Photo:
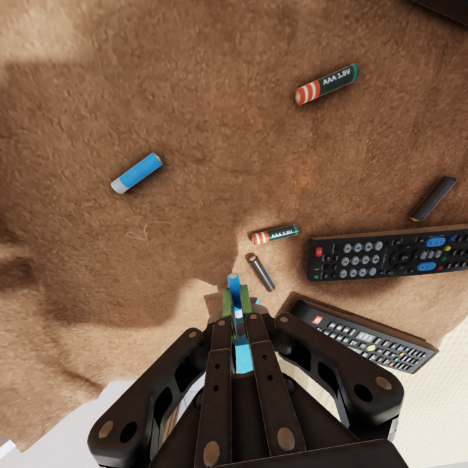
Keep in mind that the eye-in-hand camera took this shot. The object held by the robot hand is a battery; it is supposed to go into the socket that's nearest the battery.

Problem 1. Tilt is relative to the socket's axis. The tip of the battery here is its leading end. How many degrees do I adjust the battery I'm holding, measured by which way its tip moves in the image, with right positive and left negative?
4°
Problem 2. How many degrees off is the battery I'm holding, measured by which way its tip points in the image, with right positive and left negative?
-4°
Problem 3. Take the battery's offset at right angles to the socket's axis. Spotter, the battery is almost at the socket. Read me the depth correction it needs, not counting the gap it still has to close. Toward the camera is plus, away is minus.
+8.5 mm
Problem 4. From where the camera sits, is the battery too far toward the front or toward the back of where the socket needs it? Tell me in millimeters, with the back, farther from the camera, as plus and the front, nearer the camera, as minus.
+8.5 mm
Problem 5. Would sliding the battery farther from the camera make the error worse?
Yes
